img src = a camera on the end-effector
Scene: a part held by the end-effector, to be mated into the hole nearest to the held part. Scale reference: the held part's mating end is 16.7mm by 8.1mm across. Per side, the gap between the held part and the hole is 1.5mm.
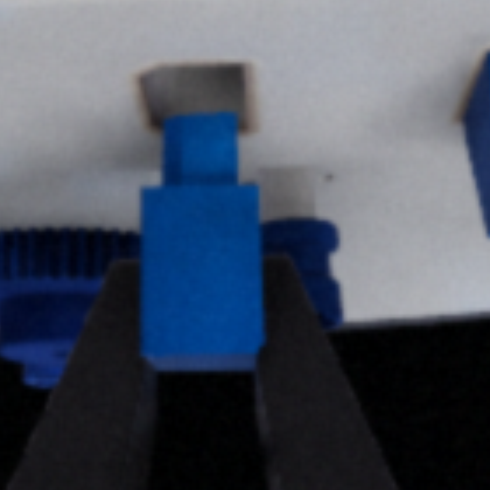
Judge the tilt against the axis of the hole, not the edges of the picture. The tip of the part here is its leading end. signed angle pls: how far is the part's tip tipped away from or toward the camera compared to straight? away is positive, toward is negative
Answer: -4°

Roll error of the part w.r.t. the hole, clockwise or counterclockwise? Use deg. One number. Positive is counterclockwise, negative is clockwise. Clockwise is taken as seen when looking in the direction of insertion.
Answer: -4

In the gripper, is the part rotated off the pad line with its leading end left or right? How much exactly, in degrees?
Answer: 0°
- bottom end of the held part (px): x=199, y=135
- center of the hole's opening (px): x=195, y=102
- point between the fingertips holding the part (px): x=213, y=266
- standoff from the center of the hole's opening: 4.0 mm
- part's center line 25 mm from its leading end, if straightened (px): x=203, y=353
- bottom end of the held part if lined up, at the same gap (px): x=196, y=134
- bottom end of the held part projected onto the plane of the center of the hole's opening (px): x=198, y=103
